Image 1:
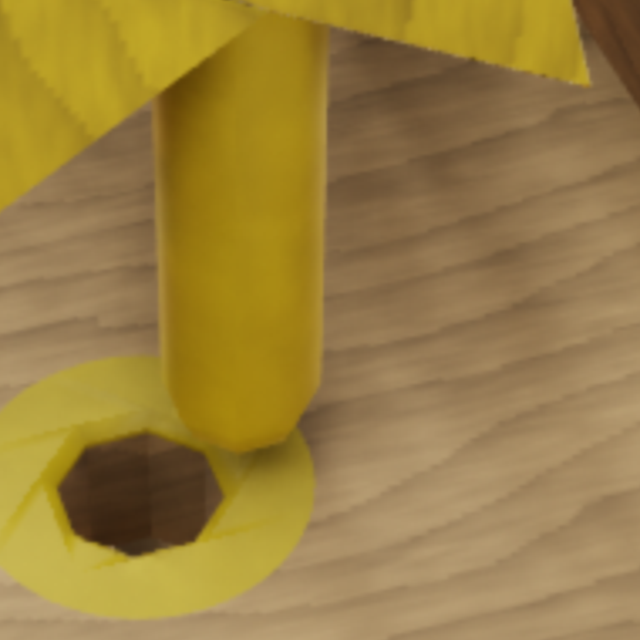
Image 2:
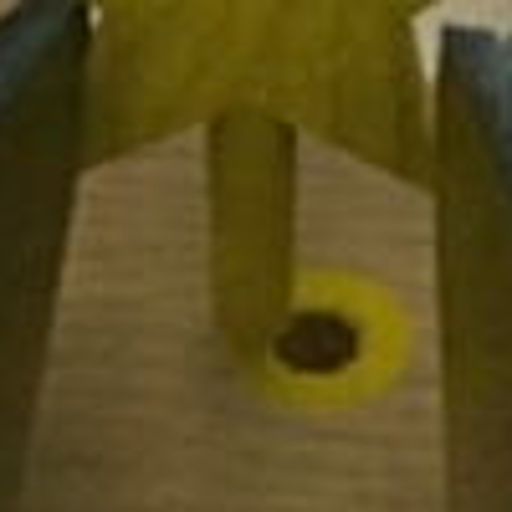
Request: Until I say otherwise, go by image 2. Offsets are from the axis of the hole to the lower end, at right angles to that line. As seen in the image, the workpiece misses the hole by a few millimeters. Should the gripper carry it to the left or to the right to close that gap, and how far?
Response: To the right, 7.9 mm
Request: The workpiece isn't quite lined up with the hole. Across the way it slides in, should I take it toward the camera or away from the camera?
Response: away
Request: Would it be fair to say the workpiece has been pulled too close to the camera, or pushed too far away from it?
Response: pulled
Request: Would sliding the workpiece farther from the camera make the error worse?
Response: No
